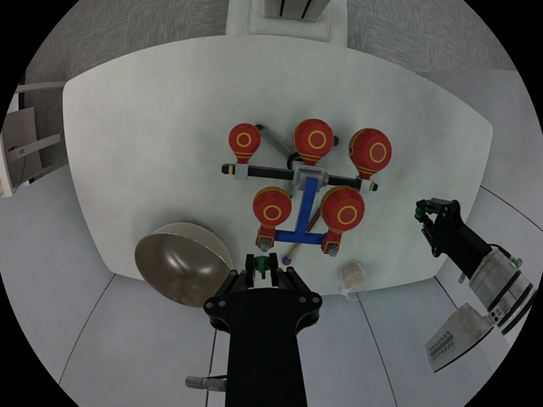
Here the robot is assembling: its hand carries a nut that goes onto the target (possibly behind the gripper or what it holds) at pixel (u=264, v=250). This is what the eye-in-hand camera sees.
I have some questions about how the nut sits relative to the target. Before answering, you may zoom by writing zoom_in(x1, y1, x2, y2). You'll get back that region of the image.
zoom_in(220, 220, 320, 320)
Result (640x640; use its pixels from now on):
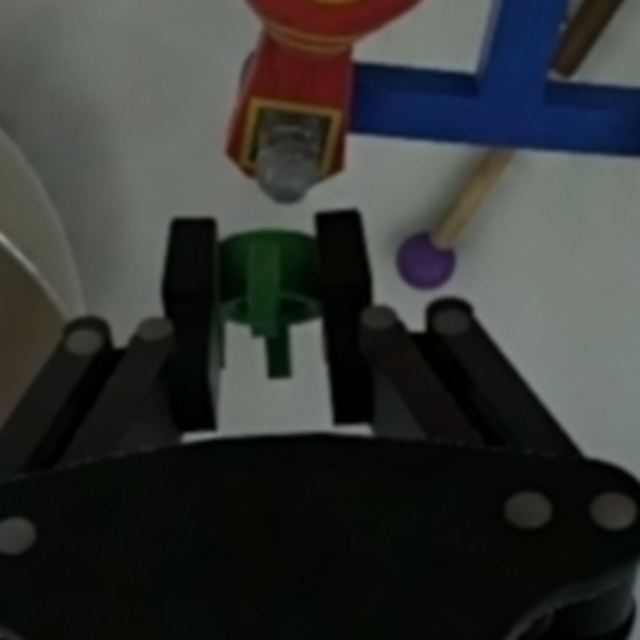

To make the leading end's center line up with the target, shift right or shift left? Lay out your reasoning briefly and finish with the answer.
Leading end at [269, 247], target at [287, 194]
Gap along the axis ≈ 13.1 mm
Pushed straight on, it lands at [270, 194]
Its miss has a component of 16.6 px left
Scale that way ≈ 5.95 px/mm
Offset = 16.6 / 5.95 = 2.8 mm
Final answer: right

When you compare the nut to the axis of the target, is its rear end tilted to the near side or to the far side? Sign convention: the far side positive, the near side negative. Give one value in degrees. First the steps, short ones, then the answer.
If it were straight, the nut would be seen about 43° from end-on
It's seen about 69° from end-on
Its rear end leans 69 - 43 = 26° to the far side, so its leading end points to the near side
Final answer: 26

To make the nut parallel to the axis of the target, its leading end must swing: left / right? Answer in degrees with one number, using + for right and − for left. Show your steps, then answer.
Leading end at [269, 247]
10 mm back along its center line: [271, 305]
If it were straight, that would be at [268, 291]
The difference has a component of 2.2 px right
At about 6.46 px/mm, that's 2.2 / 6.46 = 0.3 mm
Its rear end leans asin(0.3 / 10) = 2° that way, so its leading end points left
Final answer: 2

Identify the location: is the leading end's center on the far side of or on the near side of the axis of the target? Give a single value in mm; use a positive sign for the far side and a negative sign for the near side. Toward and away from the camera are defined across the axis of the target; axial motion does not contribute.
0.0

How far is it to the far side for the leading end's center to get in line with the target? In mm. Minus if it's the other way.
0.0

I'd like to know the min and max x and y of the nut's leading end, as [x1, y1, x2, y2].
[213, 226, 325, 266]

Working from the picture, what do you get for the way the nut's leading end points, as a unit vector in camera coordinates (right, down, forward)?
[-0.04, -0.80, 0.60]

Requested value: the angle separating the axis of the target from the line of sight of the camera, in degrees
41°

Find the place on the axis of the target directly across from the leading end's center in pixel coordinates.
[287, 247]
